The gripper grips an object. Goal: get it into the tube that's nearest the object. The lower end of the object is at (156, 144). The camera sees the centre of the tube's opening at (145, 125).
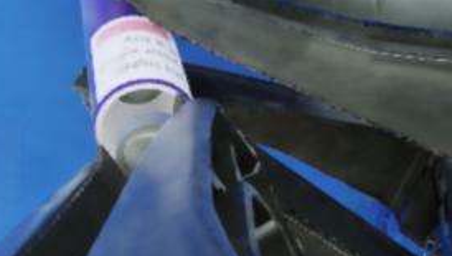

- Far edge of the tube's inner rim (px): (152, 160)
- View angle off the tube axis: 34°
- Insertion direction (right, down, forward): [-0.11, -0.54, 0.84]
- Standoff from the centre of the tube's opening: 6.5 mm
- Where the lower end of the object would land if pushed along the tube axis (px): (149, 113)

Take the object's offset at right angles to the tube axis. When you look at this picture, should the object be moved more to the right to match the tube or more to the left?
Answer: left

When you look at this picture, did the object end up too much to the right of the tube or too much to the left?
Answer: right

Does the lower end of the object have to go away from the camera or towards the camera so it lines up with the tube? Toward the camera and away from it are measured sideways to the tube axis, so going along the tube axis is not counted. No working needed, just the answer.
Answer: Away

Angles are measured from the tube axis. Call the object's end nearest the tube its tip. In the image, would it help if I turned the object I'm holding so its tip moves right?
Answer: No

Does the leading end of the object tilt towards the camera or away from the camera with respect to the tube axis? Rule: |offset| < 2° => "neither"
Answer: Away

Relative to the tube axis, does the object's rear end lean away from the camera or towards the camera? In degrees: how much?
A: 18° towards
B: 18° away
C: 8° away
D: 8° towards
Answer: D
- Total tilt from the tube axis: 14°
